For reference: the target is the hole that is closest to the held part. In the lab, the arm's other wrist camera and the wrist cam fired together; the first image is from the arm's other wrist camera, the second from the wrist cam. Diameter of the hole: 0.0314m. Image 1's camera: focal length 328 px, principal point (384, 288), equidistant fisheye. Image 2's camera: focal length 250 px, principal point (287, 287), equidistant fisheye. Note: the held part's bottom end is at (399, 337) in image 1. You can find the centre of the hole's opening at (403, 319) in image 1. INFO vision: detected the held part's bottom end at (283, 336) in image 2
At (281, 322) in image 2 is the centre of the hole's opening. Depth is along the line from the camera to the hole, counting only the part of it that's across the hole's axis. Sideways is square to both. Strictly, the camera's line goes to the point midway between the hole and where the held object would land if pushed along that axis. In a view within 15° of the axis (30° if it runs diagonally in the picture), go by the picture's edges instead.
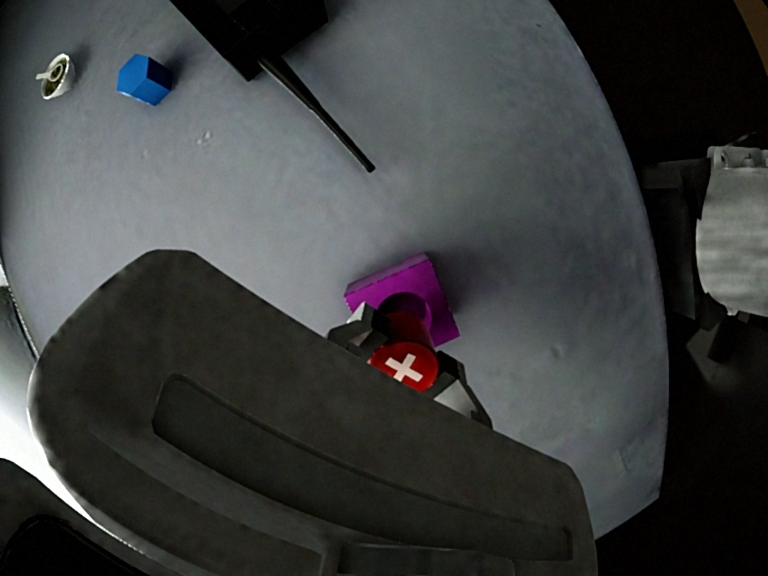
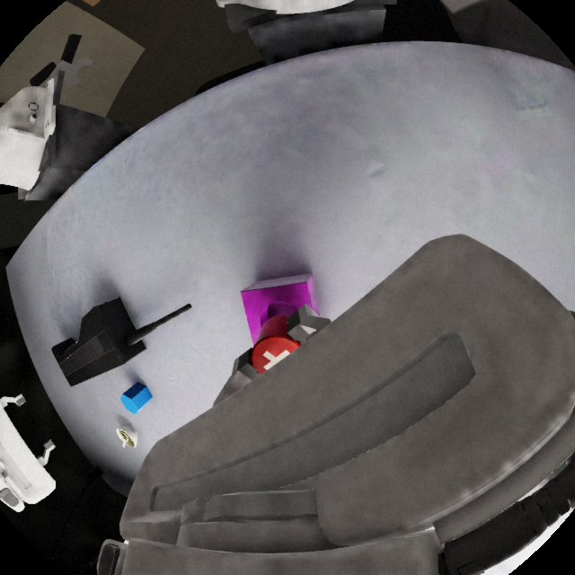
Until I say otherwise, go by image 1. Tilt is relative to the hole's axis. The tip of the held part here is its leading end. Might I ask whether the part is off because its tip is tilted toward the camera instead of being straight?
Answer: Yes
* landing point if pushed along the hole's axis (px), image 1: (397, 329)
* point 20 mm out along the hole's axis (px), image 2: (274, 333)
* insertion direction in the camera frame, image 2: [0.20, -0.23, 0.95]
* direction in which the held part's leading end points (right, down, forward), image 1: [-0.03, -0.33, 0.94]
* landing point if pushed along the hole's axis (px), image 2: (287, 328)
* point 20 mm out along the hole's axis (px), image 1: (407, 332)
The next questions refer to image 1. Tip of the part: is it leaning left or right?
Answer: Right.
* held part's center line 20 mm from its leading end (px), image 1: (402, 358)
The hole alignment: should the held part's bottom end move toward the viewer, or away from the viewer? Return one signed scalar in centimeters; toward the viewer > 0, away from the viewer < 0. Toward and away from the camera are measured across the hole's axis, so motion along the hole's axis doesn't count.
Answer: 0.45
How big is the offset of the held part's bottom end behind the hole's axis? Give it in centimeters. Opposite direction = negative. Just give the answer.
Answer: 0.45
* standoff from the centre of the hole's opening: 1.31 cm
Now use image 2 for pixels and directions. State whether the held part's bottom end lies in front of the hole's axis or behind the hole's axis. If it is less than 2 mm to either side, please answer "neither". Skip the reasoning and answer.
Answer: neither
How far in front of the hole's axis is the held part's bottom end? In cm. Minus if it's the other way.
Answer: -0.16
